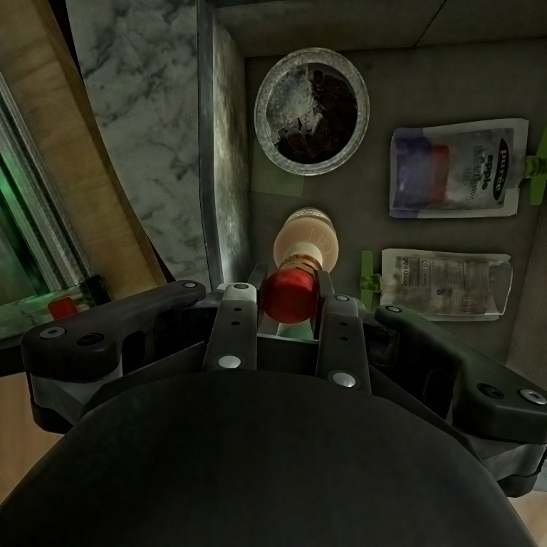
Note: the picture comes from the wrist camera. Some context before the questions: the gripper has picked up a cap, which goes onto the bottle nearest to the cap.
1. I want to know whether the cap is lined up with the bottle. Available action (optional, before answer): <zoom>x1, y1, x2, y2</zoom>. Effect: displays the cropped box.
<zoom>240, 250, 340, 350</zoom>
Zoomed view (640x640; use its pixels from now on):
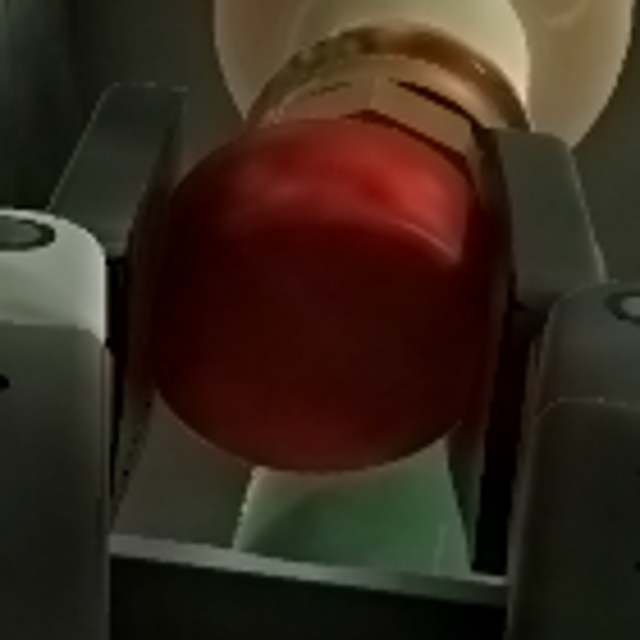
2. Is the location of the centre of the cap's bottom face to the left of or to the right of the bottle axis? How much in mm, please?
left, 3 mm
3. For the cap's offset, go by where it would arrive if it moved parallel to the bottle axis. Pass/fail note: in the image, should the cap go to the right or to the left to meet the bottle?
To the right
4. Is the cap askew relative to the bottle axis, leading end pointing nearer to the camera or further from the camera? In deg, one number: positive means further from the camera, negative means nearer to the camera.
-13
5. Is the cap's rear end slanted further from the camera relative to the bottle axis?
yes
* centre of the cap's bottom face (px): [322, 252]
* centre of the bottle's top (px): [359, 238]
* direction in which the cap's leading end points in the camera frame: [0.13, -0.51, 0.85]
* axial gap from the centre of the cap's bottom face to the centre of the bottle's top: 5 mm
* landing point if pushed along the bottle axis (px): [327, 231]
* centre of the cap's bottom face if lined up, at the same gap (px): [355, 260]
